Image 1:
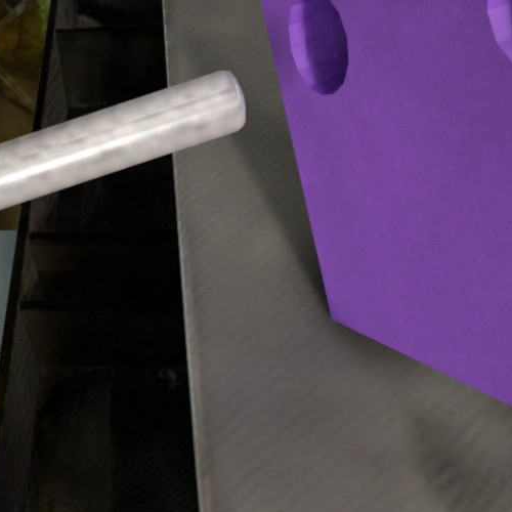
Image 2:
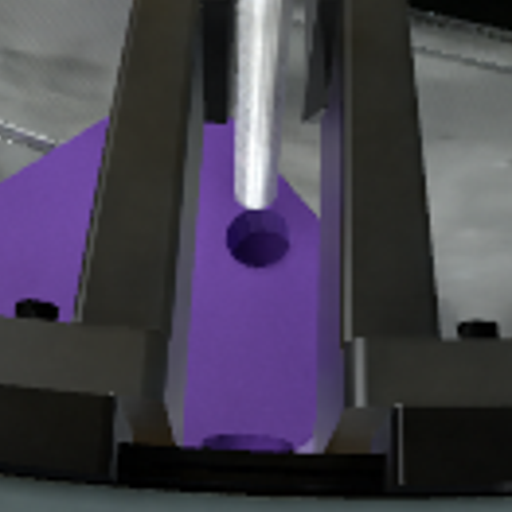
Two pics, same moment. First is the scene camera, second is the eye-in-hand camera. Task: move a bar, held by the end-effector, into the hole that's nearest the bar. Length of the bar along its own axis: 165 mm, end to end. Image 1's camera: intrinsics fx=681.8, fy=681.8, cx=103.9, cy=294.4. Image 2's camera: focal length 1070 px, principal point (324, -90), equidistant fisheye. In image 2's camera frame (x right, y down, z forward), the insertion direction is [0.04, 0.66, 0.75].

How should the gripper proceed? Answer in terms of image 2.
Tilt the bar's tail end 8.2° left and 2.8° towards the camera, pivoting on its leading end. Move the bar 0.005 m towards the camera. Then slide it straight in.

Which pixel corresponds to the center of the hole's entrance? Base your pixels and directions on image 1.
(316, 43)

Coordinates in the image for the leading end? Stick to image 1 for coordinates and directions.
(237, 98)

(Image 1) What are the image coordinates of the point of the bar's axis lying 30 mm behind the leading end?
(44, 159)

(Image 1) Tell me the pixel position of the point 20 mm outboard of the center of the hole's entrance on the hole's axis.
(192, 87)

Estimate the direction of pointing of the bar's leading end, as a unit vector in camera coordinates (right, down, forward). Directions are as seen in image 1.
[0.95, -0.31, 0.02]

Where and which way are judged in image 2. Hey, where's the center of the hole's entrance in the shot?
(258, 237)

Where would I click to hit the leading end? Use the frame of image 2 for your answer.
(255, 194)

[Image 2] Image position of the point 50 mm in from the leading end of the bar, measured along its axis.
(265, 54)

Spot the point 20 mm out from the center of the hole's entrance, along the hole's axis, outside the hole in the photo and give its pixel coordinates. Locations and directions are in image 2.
(249, 199)

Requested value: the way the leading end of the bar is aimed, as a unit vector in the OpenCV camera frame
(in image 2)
[-0.09, 0.71, 0.70]

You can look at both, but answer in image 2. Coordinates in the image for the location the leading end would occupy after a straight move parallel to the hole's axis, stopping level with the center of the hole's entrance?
(260, 217)

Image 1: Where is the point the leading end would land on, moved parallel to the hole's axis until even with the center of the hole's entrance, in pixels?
(310, 72)

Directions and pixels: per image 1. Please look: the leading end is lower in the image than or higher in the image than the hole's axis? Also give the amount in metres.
lower, 0.004 m

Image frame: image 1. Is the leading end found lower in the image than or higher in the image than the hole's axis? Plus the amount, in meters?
lower, 0.004 m
